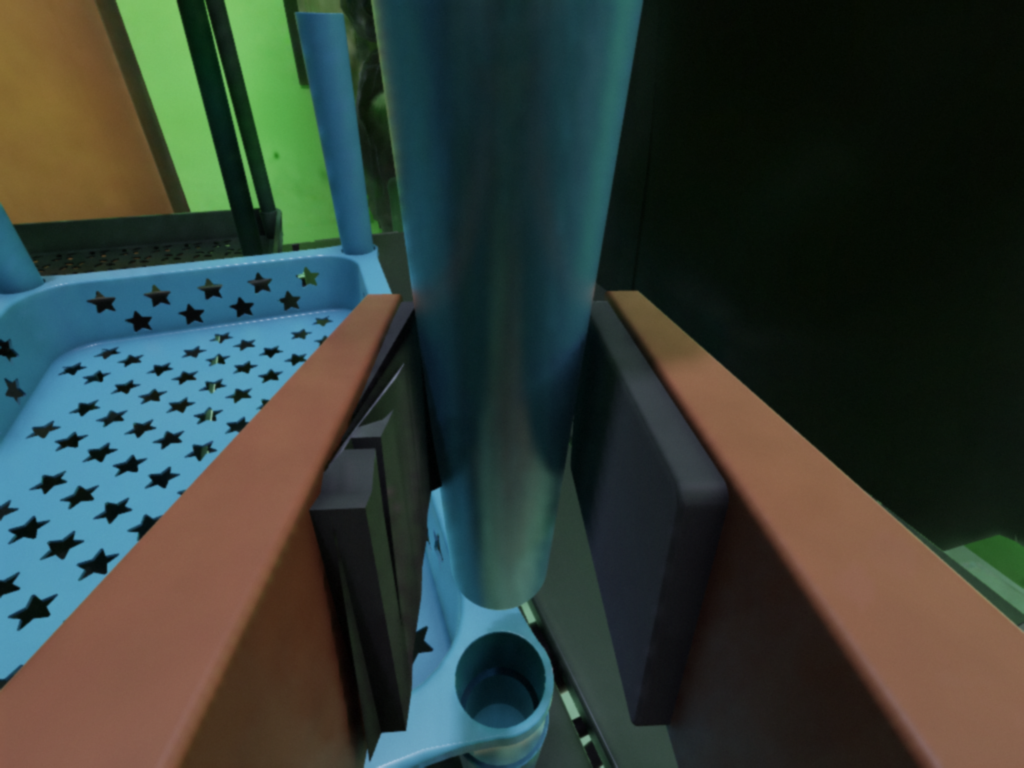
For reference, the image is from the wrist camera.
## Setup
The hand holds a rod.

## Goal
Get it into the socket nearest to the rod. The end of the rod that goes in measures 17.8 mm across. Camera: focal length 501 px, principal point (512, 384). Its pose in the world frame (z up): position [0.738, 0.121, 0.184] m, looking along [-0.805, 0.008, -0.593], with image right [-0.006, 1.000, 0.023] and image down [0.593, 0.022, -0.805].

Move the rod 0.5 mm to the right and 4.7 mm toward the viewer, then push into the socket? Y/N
No. Swing the rod's back end 4° away from the viewer, pivoting on its bottom. Then make that move, and guide it straight in.

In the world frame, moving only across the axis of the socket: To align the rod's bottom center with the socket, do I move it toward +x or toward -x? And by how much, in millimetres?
4.7 mm +x

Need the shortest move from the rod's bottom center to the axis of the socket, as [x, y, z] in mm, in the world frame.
[4.7, 0.6, 0.0]

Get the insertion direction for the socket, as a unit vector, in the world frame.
[0.00, 0.00, -1.00]
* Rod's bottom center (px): (499, 565)
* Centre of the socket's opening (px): (500, 676)
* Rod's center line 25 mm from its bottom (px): (500, 480)
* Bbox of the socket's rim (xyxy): [455, 631, 544, 727]
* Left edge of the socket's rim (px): (455, 675)
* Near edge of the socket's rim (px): (499, 727)
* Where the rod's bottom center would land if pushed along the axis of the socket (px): (498, 653)
